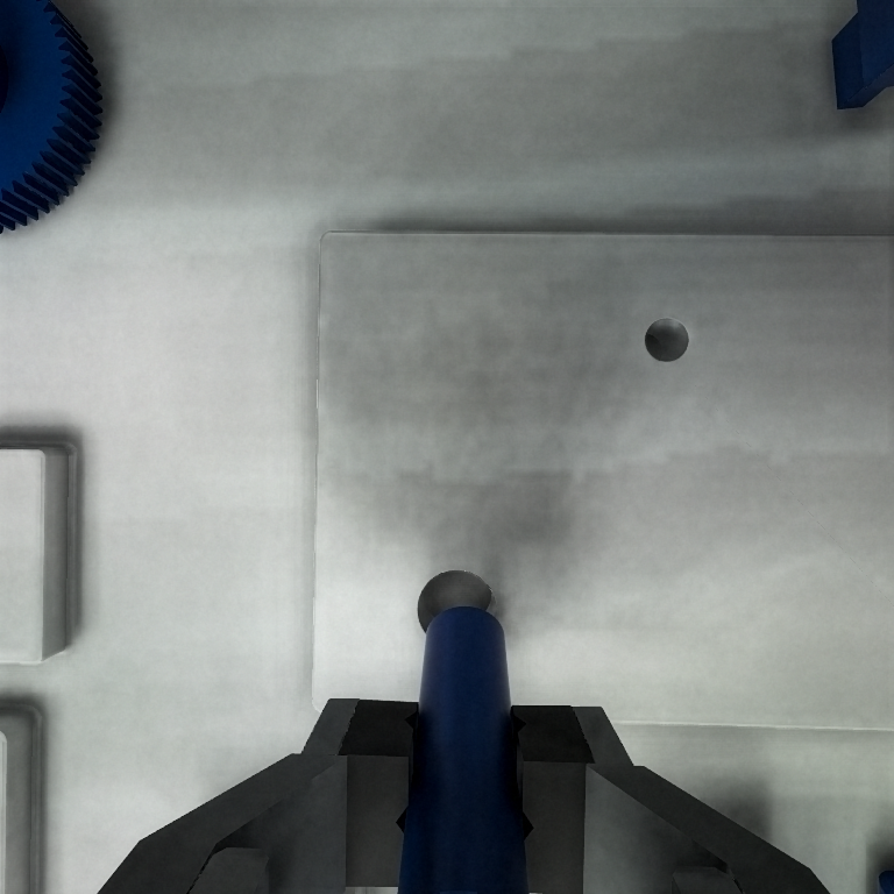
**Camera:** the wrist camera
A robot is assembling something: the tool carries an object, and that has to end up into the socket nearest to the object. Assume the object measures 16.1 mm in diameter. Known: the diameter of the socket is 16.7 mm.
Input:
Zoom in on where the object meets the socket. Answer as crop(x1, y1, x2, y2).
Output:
crop(180, 454, 620, 894)
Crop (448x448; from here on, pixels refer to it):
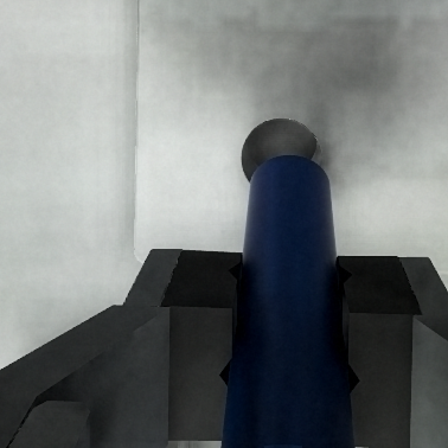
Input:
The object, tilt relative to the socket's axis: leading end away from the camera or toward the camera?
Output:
Toward
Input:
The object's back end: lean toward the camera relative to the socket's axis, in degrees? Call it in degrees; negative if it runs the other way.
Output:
-21
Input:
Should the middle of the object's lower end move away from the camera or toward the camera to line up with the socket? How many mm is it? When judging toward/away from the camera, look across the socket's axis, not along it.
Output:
Toward, 4.1 mm
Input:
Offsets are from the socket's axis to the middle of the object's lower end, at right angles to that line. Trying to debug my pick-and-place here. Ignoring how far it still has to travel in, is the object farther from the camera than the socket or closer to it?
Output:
Farther
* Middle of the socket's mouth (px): (281, 158)
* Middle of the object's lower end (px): (290, 186)
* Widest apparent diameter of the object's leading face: 80 px
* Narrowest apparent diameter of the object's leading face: 64 px
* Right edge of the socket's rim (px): (321, 158)
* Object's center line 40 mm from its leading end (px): (288, 405)
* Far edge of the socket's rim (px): (281, 198)
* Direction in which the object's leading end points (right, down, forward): [0.04, -0.35, 0.93]
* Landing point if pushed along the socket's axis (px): (289, 177)
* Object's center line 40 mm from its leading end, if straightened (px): (293, 309)
